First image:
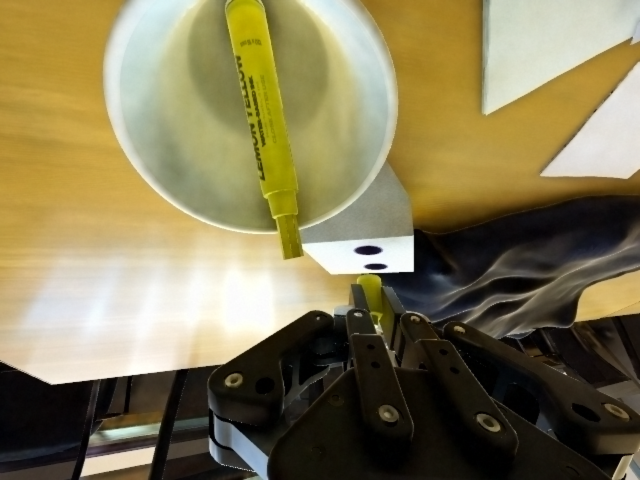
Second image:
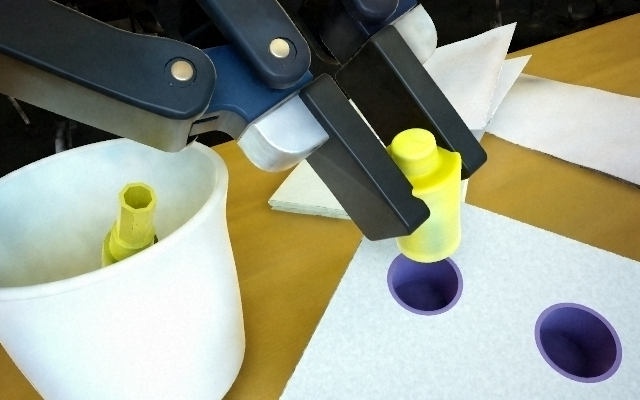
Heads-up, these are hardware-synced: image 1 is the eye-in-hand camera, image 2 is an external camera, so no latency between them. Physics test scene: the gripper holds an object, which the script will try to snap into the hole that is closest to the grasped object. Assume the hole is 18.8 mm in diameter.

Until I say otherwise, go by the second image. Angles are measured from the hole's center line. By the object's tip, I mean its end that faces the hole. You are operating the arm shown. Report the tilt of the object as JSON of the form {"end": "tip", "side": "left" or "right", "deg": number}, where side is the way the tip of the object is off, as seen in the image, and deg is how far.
{"end": "tip", "side": "right", "deg": 13}

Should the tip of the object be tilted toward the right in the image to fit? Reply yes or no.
no

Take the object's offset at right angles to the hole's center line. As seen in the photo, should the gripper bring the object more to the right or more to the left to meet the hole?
It should bring it more to the right.

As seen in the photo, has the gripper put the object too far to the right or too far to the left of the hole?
It has put it too far to the left.

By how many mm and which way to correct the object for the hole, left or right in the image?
1.6 mm right

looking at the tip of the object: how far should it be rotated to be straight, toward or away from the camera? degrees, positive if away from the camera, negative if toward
+5°

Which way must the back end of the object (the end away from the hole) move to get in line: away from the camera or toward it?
Toward it

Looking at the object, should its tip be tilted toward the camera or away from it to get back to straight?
away

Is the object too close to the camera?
No.

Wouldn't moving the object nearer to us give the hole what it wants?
Yes
